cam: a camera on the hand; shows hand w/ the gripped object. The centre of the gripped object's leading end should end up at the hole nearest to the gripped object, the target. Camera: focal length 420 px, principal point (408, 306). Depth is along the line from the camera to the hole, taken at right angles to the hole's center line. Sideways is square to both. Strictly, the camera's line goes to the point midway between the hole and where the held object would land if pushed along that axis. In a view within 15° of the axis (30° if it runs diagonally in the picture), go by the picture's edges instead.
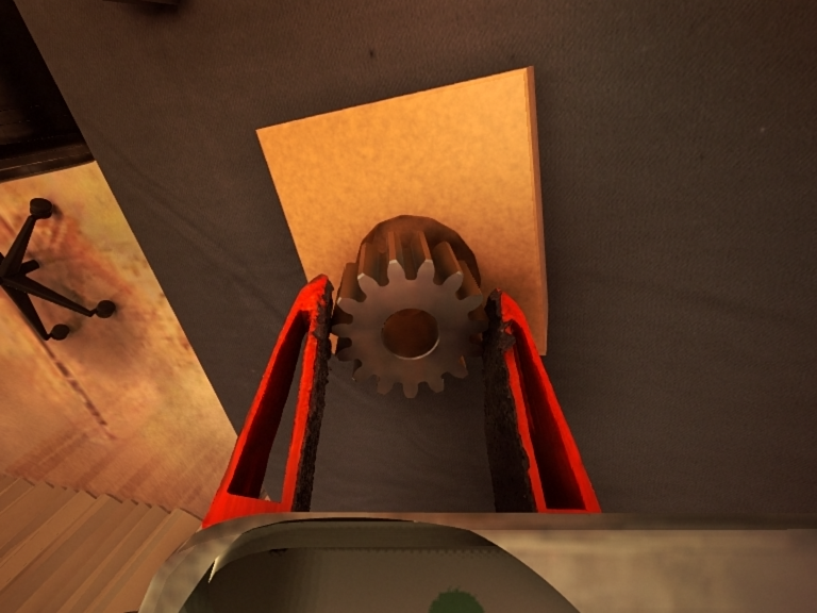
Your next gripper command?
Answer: Tilt the gripped object's tail end 16 deg left and 14 deg to the far side, pivoting on its leading end. Then guide it straight in.

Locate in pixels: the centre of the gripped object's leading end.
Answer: (405, 294)

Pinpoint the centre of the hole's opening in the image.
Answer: (415, 277)

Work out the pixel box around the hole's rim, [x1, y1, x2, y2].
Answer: [355, 214, 480, 331]

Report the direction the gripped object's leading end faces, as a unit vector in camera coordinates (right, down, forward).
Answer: [-0.06, -0.44, 0.89]

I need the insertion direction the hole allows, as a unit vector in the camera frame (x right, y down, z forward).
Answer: [0.30, -0.49, 0.82]

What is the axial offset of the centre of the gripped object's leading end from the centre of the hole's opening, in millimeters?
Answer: 12 mm

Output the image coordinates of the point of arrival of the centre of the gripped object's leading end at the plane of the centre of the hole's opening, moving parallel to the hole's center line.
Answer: (416, 278)

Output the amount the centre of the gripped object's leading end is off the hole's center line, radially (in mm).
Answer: 0 mm
